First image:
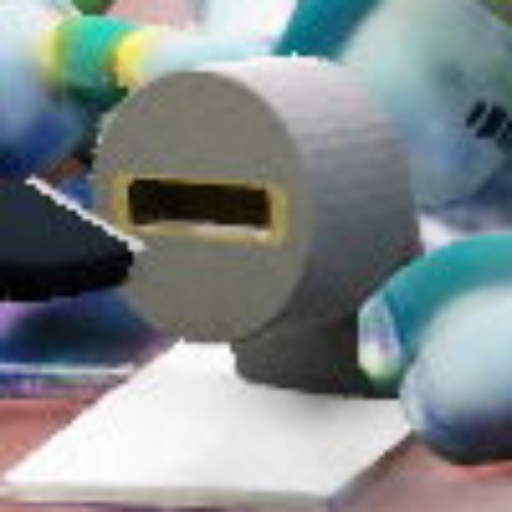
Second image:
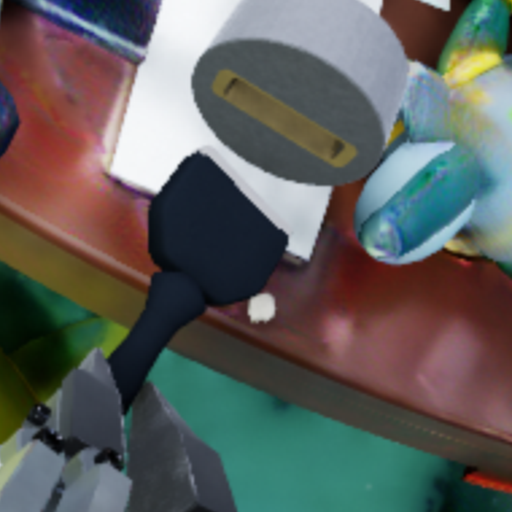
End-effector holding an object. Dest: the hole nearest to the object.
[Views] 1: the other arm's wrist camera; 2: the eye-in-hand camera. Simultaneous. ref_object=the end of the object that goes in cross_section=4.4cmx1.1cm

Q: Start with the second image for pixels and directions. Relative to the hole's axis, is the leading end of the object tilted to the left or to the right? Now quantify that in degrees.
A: 4.0 degrees right
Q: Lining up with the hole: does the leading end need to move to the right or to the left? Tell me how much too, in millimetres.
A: 0 mm
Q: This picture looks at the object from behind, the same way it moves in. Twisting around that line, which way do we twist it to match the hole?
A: Counterclockwise.
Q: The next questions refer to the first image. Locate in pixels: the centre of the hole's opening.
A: [198, 207]
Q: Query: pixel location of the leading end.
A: [86, 227]
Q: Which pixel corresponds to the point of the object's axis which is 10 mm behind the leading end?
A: [47, 234]
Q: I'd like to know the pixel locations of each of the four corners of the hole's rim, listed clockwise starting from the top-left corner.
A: [128, 177], [270, 188], [270, 238], [129, 227]
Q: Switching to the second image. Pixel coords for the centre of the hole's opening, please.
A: [283, 120]
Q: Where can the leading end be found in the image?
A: [245, 190]
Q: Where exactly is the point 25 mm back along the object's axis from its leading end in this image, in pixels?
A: [205, 250]
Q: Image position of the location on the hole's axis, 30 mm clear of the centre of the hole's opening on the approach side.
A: [248, 185]
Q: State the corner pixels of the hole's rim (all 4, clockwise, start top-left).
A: [233, 75], [347, 145], [330, 161], [221, 94]
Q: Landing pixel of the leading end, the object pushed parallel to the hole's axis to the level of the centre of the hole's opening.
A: [283, 119]
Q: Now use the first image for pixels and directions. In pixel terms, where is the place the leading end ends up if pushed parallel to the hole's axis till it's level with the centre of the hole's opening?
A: [198, 207]
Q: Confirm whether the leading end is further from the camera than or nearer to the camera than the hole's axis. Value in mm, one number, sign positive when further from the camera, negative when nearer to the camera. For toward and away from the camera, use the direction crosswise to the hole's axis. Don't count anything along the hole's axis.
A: 0
